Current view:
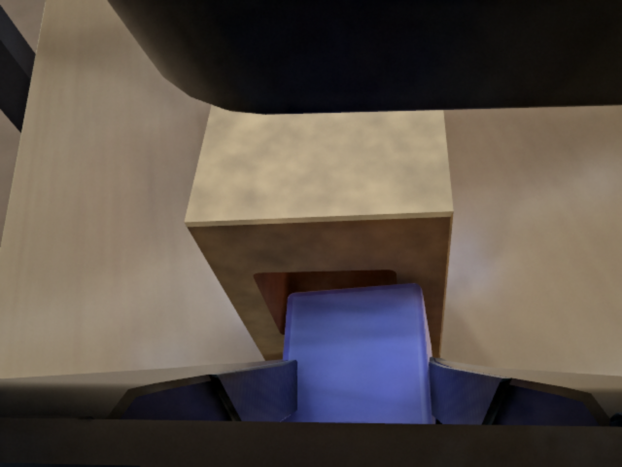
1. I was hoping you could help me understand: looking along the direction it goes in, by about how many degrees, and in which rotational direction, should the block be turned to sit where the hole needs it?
5° clockwise
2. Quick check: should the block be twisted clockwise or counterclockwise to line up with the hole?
clockwise
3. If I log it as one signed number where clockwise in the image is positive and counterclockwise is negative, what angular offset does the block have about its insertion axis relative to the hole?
-5°
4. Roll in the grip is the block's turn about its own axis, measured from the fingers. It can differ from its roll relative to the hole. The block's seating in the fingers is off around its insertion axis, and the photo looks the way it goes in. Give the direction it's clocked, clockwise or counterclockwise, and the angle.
counterclockwise, 9°
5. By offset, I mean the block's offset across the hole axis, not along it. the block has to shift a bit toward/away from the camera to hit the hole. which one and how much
toward, 3.3 mm
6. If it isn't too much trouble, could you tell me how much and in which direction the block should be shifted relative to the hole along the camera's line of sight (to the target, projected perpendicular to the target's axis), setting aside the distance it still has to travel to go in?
3.3 mm toward the camera
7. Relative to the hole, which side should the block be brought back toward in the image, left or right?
Left
